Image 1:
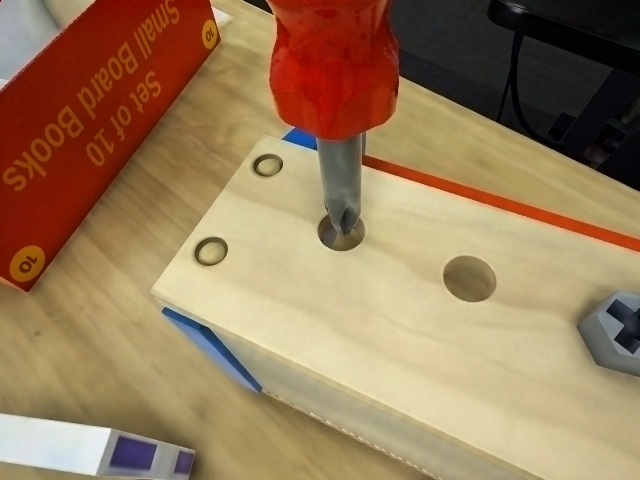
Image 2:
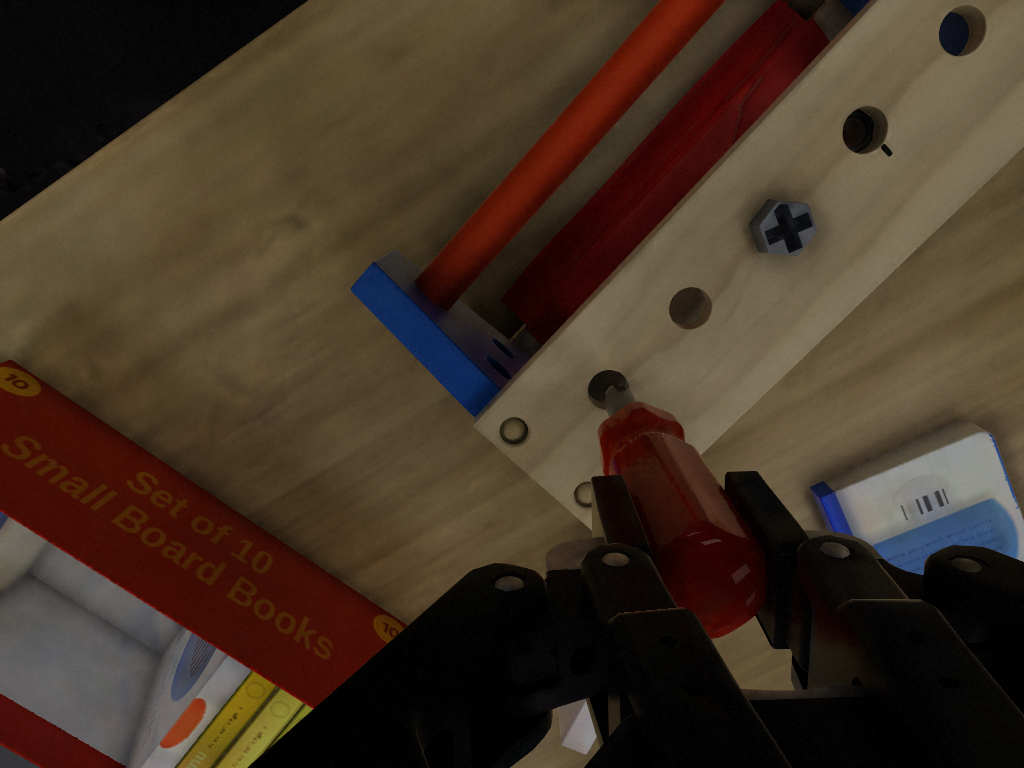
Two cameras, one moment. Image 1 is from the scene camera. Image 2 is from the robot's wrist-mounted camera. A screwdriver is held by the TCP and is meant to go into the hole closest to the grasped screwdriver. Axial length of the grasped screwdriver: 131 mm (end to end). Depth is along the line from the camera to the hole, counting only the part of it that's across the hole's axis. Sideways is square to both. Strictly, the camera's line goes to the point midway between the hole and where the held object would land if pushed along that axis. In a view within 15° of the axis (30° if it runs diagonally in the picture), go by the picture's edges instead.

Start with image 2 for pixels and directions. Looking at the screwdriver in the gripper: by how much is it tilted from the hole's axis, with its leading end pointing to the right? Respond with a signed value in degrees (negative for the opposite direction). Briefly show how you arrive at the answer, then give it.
Leading end at (613, 390)
50 mm back along its center line: (637, 439)
If it were straight, that would be at (636, 437)
The difference has a component of 0.1 px to the right
At about 3.45 px/mm, that's 0.1 / 3.45 = 0.0 mm
Its rear end leans asin(0.0 / 50) = 0° that way
So: 0
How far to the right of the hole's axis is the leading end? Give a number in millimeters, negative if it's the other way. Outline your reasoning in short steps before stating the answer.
Leading end at (613, 390), hole at (608, 390)
Gap along the axis ≈ 2.0 mm
Pushed straight in, it lands at (613, 388)
Its miss has a component of 4.5 px to the right
Scale that way ≈ 2.8 px/mm
Offset = 4.5 / 2.8 = 1.6 mm
So: 1.6
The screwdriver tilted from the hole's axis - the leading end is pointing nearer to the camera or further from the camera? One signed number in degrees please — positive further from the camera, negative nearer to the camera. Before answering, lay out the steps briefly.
If it were straight, the screwdriver would be seen about 17° from end-on
It's seen about 18° from end-on
Its rear end leans 18 - 17 = 1° further from the camera, so its leading end points nearer to the camera
So: -1
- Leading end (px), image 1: (344, 230)
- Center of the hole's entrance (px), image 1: (341, 230)
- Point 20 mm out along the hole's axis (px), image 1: (339, 191)
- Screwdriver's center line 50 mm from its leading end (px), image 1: (337, 105)
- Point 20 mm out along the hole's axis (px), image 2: (616, 406)
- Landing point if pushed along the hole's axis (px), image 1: (344, 233)
